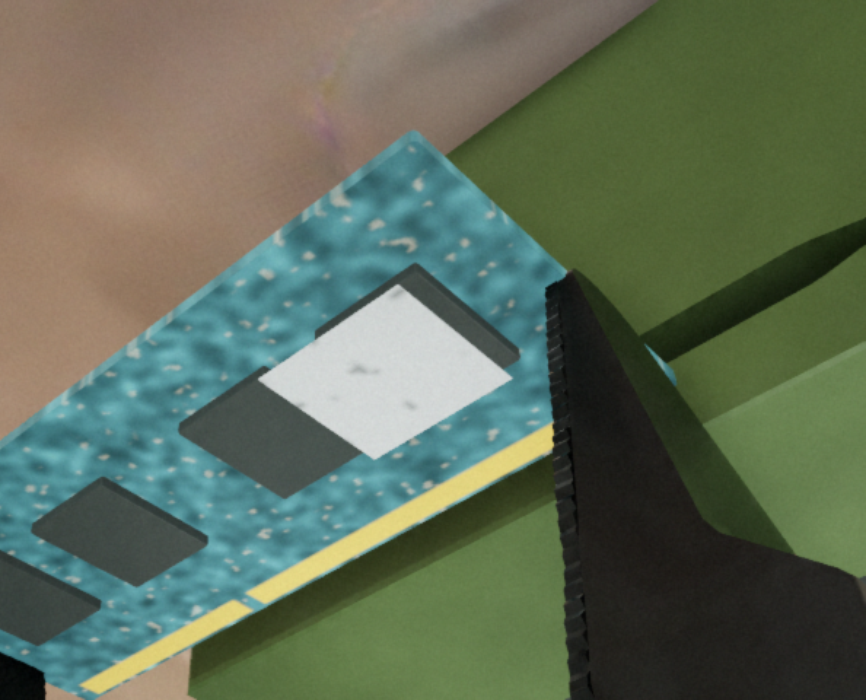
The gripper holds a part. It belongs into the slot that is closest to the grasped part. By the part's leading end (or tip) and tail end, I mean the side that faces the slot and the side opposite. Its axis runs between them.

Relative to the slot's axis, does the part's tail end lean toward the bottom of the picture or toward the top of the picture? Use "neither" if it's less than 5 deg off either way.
neither
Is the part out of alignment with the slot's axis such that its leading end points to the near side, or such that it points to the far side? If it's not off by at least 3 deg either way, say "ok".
ok
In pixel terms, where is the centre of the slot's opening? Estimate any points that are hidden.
(542, 411)
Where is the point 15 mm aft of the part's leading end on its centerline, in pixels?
(210, 487)
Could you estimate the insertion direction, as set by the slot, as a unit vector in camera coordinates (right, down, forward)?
[0.69, 0.51, 0.51]
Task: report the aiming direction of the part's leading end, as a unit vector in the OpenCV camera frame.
[0.69, 0.50, 0.52]
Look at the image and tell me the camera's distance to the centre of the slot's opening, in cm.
11.4 cm
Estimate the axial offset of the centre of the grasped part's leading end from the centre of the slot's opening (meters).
0.0122 m
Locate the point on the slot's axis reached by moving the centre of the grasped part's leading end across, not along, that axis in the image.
(463, 345)
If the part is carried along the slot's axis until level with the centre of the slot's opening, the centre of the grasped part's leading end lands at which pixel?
(426, 618)
